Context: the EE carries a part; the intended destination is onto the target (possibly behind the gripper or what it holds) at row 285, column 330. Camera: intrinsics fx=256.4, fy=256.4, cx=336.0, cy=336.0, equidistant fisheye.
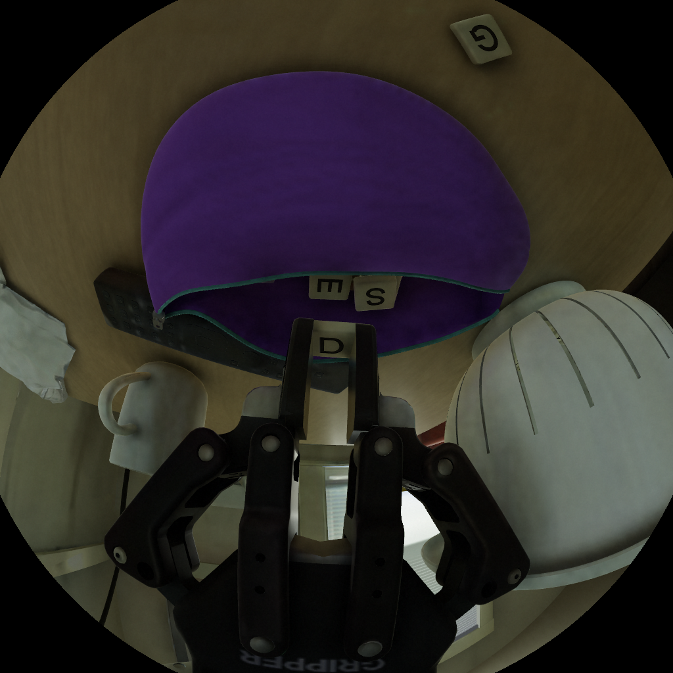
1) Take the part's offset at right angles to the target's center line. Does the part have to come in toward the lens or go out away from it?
in

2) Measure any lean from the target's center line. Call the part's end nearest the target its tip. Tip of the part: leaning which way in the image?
Right

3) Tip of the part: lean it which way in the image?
Left

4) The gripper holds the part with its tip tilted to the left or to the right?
The tip is tilted to the right.
